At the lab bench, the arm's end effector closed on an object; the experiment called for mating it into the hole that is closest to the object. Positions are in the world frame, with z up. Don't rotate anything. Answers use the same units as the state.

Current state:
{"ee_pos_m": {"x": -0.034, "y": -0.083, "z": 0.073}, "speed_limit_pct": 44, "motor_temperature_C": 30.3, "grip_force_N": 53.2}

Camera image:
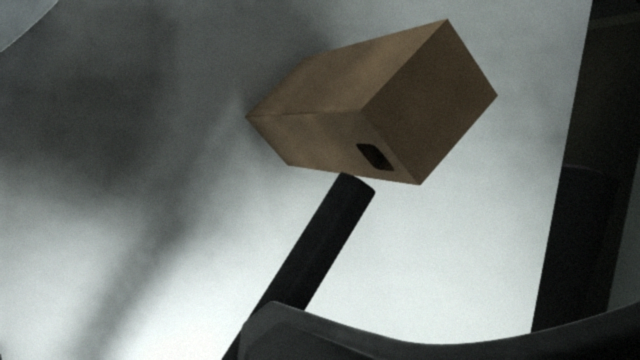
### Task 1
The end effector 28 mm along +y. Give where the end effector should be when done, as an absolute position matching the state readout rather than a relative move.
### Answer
{"x": -0.034, "y": -0.055, "z": 0.073}
